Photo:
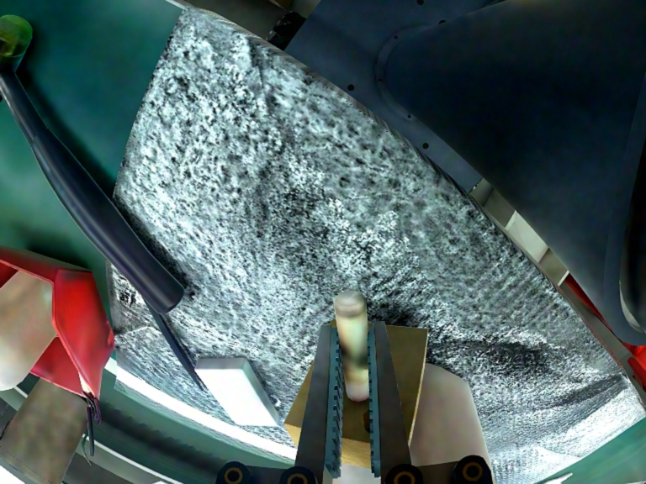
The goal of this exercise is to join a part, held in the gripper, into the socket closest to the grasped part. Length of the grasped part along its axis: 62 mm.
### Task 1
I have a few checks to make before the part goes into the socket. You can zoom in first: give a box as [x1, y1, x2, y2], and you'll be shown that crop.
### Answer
[280, 334, 430, 484]
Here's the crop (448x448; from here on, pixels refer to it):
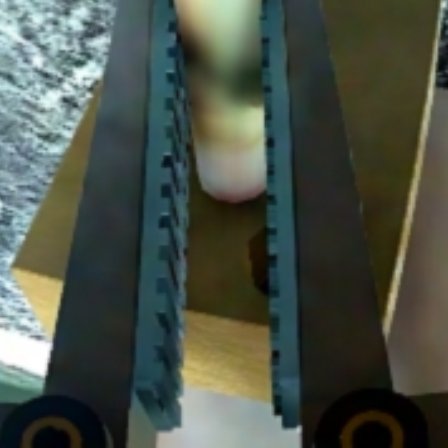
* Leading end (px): [236, 176]
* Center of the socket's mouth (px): [288, 258]
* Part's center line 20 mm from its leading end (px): [229, 103]
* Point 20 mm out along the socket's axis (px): [284, 197]
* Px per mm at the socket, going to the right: 6.3
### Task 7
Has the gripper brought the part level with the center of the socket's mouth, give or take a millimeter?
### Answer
Yes
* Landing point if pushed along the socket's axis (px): [236, 178]
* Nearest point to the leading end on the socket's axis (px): [288, 257]
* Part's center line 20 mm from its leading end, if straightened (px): [226, 109]
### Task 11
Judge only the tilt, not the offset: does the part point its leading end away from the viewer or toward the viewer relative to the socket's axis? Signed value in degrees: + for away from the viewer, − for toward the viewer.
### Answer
-4
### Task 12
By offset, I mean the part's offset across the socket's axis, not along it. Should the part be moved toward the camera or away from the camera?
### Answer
toward the camera
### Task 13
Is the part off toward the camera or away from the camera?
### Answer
away from the camera
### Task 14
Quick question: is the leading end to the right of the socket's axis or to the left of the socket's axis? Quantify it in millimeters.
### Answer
7.1 mm left
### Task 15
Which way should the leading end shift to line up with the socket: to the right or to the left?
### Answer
Right
